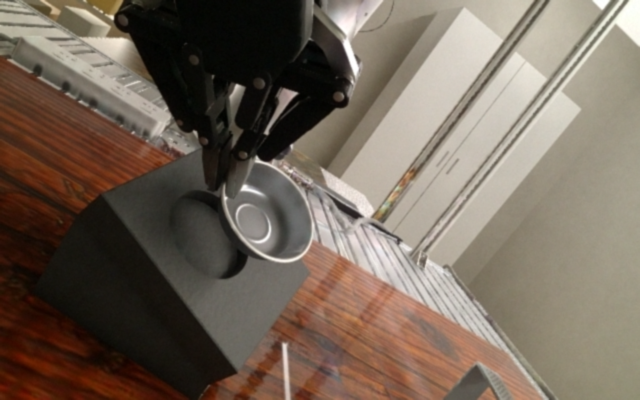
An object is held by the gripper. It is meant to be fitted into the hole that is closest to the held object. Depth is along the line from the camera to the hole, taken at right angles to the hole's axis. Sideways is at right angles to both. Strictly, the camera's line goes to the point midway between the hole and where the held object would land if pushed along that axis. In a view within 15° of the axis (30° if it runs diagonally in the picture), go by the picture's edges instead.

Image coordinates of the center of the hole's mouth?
x=211, y=233
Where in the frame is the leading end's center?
x=251, y=222
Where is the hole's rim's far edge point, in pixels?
x=238, y=216
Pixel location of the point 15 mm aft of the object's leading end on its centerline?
x=265, y=212
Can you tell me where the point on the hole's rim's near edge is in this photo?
x=180, y=252
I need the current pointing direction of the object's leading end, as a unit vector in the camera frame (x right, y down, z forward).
[-0.68, 0.45, 0.58]
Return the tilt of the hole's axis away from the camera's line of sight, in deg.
47
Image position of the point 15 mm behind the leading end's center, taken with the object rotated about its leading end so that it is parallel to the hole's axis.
x=266, y=212
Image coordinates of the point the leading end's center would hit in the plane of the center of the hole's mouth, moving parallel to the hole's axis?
x=225, y=238
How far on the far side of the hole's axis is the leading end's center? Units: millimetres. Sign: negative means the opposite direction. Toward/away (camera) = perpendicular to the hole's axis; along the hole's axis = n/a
8.7
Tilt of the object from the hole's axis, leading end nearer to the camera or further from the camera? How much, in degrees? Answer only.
6 degrees further
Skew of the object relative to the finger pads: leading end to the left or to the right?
Left
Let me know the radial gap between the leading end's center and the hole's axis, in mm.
12.4
